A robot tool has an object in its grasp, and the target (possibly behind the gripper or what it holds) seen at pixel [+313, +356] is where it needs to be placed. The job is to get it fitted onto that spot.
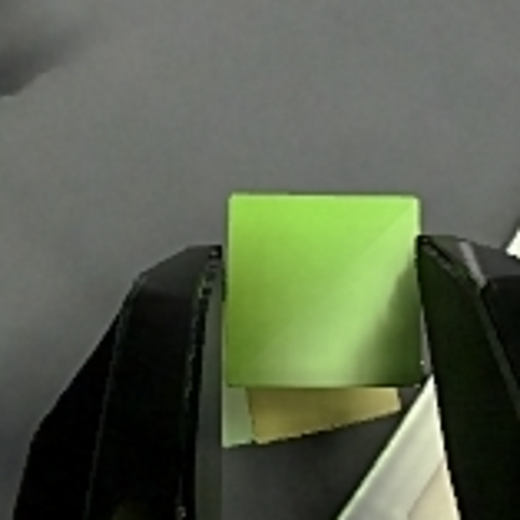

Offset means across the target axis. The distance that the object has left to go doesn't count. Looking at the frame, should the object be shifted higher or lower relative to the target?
Lower
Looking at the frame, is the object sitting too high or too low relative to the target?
Too high
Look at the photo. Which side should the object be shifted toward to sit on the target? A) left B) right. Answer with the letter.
B
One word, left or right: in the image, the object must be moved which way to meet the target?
right
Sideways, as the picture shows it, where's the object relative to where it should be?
Too far left
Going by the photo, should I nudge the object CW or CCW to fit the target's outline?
Nudge it 13° CCW.
